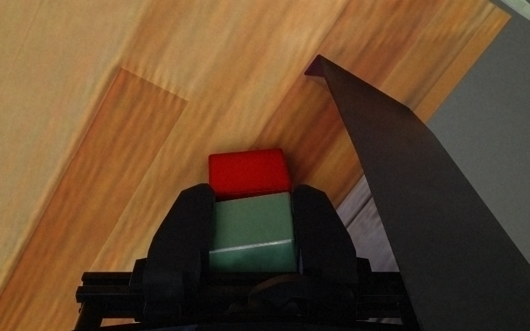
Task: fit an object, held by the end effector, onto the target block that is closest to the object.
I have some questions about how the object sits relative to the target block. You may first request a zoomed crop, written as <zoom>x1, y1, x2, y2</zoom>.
<zoom>170, 131, 370, 331</zoom>
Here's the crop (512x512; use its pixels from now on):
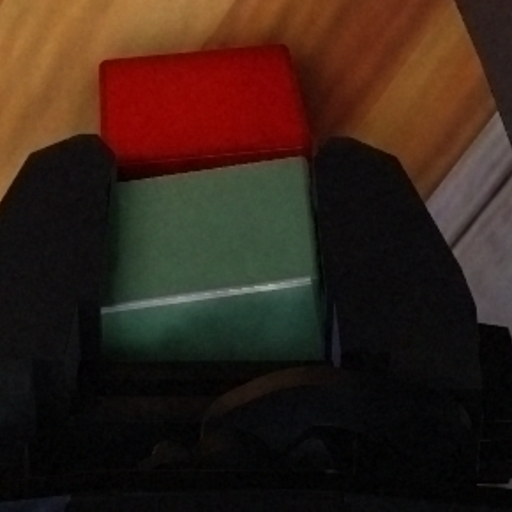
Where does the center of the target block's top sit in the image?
x=213, y=236
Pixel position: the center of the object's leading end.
x=216, y=258
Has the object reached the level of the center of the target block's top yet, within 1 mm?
no
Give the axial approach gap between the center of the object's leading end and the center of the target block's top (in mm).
10.6 mm
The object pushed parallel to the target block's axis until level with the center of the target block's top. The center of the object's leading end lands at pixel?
x=210, y=213
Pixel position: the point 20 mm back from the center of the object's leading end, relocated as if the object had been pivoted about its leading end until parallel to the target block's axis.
x=228, y=353
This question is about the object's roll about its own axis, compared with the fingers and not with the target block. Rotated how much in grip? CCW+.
+9°
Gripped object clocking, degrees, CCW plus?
+9°
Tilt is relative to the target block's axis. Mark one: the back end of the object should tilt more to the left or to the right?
right
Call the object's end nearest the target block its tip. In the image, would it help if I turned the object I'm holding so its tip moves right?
No
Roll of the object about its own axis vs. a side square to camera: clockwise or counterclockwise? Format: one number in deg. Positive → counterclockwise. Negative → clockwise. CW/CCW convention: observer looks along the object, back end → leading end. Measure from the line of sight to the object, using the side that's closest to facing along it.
10
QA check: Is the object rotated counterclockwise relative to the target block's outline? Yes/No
Yes
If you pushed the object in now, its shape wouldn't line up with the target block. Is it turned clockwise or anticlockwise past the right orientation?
It's turned anticlockwise past it.
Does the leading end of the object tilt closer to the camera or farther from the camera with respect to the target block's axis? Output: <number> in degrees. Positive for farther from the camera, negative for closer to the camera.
3
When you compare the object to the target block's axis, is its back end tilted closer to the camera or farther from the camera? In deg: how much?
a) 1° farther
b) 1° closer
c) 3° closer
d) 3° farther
c
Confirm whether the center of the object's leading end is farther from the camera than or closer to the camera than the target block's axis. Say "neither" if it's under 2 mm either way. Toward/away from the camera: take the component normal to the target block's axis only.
closer
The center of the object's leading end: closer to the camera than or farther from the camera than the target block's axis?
closer
